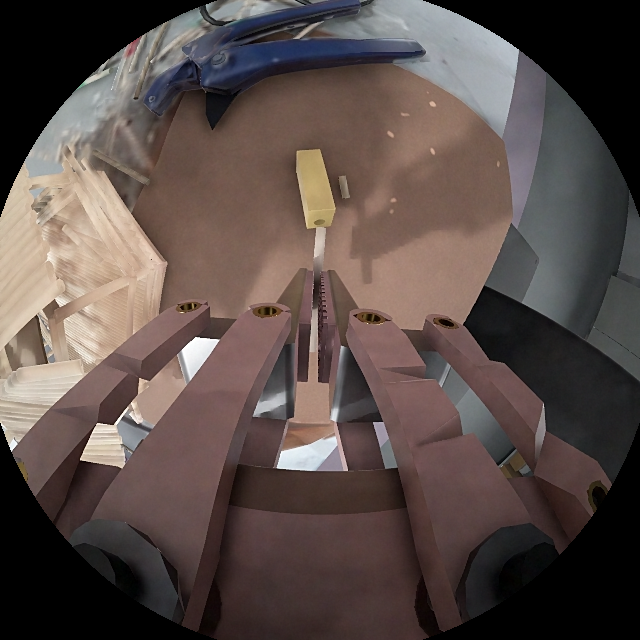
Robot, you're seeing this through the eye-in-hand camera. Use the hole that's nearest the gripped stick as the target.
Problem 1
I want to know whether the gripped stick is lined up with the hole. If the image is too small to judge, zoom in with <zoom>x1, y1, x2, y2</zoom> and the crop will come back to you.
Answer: <zoom>300, 180, 400, 280</zoom>
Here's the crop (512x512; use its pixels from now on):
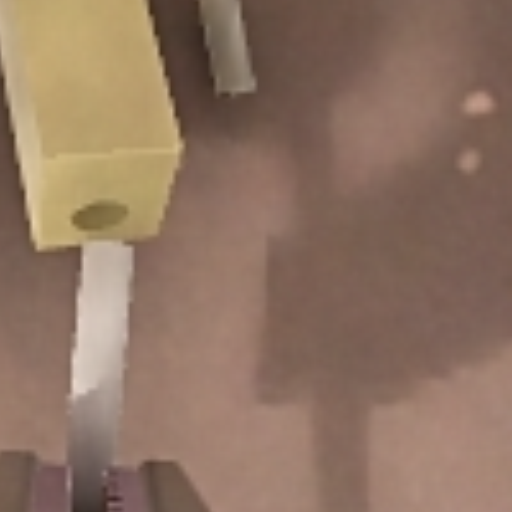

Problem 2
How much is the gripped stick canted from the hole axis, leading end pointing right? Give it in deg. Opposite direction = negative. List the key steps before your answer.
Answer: Leading end at [108, 247]
20 mm back along its center line: [91, 447]
If it were straight, that would be at [145, 436]
The difference has a component of 56.1 px left
At about 10.64 px/mm, that's 56.1 / 10.64 = 5.3 mm
Its rear end leans asin(5.3 / 20) = 15° that way, so its leading end points right
So: +15

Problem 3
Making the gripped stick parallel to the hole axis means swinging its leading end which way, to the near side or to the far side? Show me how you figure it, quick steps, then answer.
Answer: If it were straight, the gripped stick would be seen about 63° from end-on
It's seen about 75° from end-on
Its rear end leans 75 - 63 = 12° to the far side, so its leading end points to the near side
So: Far side

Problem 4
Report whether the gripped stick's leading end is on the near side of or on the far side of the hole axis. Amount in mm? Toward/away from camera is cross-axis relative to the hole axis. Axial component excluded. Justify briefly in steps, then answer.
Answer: Leading end at [108, 247], hole at [99, 216]
Gap along the axis ≈ 3.5 mm
Pushed straight in, it lands at [101, 216]
Its miss has a component of 0.7 px to the far side
Scale that way ≈ 4.7 px/mm
Offset = 0.7 / 4.7 = 0.1 mm
So: 0.1 mm to the far side
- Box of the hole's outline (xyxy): [70, 201, 128, 230]
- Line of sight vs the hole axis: 62 degrees
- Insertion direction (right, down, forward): [-0.17, -0.98, 0.08]
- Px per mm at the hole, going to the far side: 4.7
